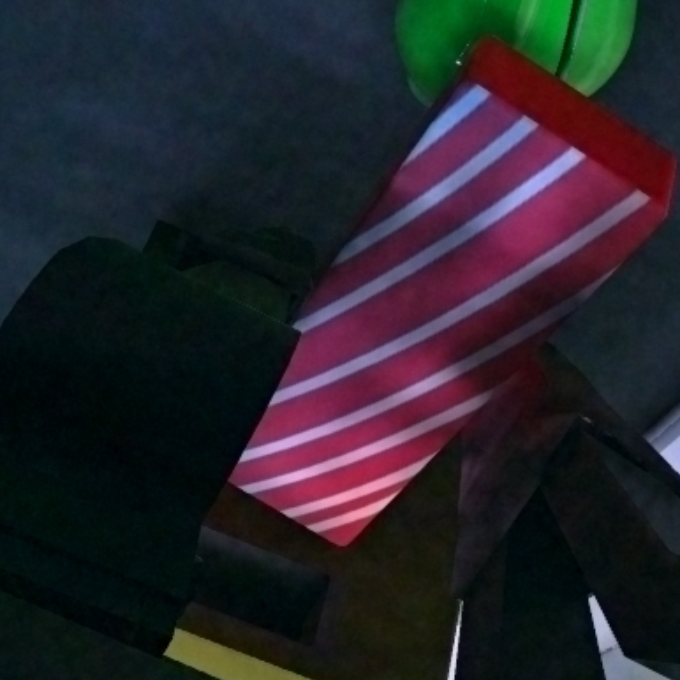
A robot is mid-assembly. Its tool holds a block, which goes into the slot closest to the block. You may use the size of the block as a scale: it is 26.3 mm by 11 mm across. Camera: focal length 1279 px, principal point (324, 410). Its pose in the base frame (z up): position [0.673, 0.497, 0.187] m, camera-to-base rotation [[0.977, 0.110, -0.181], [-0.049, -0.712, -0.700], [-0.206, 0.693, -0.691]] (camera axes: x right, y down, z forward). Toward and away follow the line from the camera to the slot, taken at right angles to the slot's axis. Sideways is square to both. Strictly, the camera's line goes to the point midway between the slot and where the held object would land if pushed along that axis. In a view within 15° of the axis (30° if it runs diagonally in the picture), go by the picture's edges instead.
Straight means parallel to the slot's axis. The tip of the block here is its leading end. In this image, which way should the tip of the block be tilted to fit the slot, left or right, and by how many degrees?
Right, 8 degrees

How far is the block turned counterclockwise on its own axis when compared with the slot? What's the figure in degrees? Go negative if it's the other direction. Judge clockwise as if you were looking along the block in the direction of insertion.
-5

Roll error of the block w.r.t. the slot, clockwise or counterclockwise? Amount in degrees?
Clockwise, 5 deg

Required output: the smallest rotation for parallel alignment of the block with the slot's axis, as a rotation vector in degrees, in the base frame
[-1, 1, 8]

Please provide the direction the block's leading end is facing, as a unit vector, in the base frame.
[-0.50, -0.87, -0.03]

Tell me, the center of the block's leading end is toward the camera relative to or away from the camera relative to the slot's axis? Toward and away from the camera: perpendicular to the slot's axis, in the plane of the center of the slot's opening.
Away

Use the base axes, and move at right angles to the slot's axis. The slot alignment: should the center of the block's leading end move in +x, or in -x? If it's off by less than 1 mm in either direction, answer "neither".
neither

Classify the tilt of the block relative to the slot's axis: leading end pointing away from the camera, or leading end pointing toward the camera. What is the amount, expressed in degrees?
Away, 1 deg

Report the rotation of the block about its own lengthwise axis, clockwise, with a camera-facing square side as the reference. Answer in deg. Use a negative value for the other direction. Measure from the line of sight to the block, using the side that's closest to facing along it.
-12

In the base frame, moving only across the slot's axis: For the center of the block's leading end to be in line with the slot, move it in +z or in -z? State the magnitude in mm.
+z, 9.8 mm

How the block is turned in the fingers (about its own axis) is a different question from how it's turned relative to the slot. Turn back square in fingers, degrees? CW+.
-6°

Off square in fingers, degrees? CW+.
+6°

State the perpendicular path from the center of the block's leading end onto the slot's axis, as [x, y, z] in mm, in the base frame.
[-0.6, 0.2, 9.8]

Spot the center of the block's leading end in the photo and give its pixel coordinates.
(279, 480)

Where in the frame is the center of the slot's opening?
(234, 576)

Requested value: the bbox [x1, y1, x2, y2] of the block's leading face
[190, 410, 363, 551]

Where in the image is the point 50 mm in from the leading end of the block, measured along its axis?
(450, 273)

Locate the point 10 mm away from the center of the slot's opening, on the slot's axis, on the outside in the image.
(252, 541)

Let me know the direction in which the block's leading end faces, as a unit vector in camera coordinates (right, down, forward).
[-0.44, 0.54, 0.72]

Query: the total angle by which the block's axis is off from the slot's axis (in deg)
8 deg
